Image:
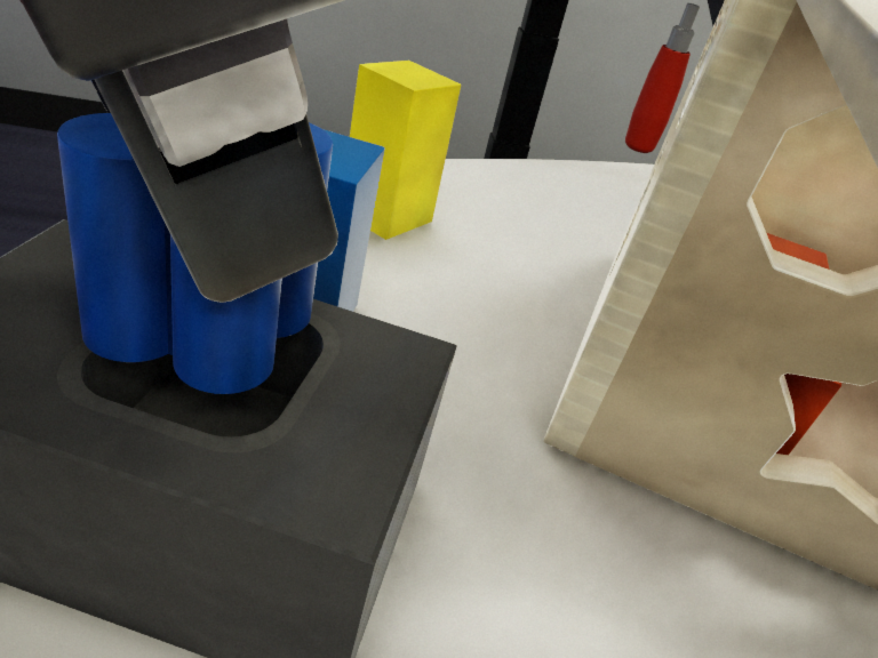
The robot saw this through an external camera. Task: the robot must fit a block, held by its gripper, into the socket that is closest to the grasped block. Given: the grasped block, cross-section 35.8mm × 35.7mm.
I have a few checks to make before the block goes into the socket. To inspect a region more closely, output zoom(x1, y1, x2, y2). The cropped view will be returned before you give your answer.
zoom(0, 130, 410, 540)
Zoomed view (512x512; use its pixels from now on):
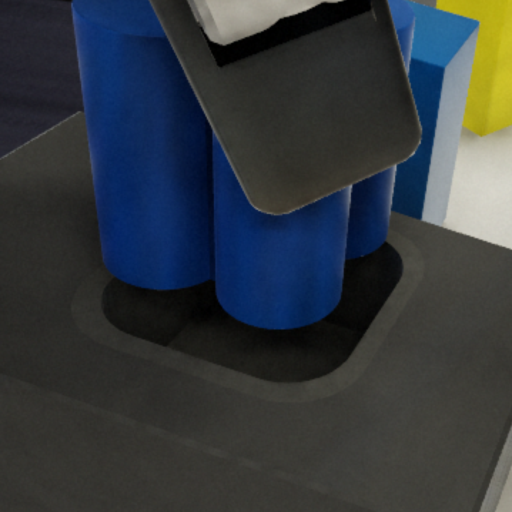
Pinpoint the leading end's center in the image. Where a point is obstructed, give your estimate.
(255, 240)
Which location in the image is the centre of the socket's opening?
(263, 278)
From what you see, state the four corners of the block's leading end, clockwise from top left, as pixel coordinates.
(74, 268), (214, 156), (403, 218), (307, 347)
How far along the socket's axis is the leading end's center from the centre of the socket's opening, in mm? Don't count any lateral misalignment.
2.1 mm
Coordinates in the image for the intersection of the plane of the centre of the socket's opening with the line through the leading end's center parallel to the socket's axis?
(255, 250)
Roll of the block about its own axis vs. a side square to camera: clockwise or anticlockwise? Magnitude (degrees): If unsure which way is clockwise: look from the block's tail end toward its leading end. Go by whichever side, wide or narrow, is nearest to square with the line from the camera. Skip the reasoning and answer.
Clockwise, 29.1°
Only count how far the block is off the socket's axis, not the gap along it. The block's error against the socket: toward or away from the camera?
Away
